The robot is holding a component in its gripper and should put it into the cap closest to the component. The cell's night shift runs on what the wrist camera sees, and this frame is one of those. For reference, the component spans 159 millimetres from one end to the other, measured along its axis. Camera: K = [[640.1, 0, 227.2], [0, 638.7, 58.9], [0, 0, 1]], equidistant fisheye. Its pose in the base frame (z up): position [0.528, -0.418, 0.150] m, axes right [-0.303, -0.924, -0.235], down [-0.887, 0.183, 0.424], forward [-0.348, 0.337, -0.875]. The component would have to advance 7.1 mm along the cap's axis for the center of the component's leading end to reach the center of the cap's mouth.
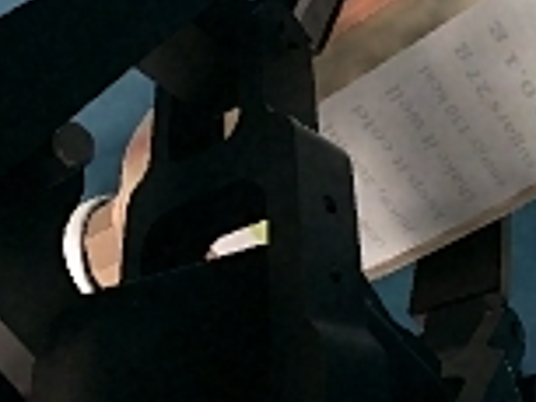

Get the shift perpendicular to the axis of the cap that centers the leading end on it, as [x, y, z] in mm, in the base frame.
[-3.3, -0.6, -5.2]
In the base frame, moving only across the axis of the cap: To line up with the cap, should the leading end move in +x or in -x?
-x
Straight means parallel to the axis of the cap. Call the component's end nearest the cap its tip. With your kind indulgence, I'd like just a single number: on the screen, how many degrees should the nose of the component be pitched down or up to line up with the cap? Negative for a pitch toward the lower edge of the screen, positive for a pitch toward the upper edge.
+10°
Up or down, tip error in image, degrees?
Down 10°
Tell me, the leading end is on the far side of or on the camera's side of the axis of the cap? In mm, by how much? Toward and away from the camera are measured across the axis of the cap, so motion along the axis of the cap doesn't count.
camera's side, 6.2 mm
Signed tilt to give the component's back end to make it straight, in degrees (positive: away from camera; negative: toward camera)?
+4°
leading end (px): [132, 258]
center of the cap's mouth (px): [126, 259]
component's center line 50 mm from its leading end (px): [269, 187]
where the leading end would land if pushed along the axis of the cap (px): [114, 263]
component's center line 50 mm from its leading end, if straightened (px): [287, 217]
